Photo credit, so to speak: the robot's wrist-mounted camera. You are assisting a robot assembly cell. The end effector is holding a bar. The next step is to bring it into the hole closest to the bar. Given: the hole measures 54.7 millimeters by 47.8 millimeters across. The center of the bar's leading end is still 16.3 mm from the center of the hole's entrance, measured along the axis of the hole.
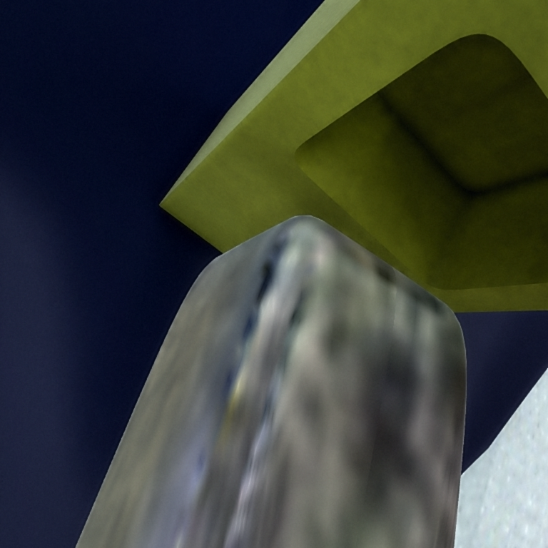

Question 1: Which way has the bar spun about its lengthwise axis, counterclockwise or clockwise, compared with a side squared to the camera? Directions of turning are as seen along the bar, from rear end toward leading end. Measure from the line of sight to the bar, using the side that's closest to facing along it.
Clockwise

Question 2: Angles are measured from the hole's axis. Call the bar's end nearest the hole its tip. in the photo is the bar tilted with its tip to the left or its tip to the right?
left

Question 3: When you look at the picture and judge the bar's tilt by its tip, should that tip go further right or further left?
The tip should go further right.

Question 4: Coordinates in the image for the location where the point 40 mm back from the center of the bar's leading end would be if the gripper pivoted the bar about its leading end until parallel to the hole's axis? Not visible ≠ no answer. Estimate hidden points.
[246, 446]

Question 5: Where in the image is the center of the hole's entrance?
[450, 206]

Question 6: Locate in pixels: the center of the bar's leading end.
[330, 276]

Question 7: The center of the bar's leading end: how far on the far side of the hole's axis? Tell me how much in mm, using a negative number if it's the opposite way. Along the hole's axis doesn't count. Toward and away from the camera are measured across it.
16.9

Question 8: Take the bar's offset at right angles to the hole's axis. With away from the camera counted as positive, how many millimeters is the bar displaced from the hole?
16.9 mm

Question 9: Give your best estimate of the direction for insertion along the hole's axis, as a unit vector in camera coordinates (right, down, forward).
[0.45, -0.82, 0.36]

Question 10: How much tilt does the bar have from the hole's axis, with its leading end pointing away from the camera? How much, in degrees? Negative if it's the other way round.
0

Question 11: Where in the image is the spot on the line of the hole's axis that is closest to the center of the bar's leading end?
[423, 274]

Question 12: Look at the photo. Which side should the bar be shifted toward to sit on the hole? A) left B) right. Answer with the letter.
B

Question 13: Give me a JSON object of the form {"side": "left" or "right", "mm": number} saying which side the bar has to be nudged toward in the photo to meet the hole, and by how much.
{"side": "right", "mm": 16.4}

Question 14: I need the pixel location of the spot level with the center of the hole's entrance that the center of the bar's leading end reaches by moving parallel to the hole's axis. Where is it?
[358, 220]

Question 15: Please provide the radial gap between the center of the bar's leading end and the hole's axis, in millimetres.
23.6 mm
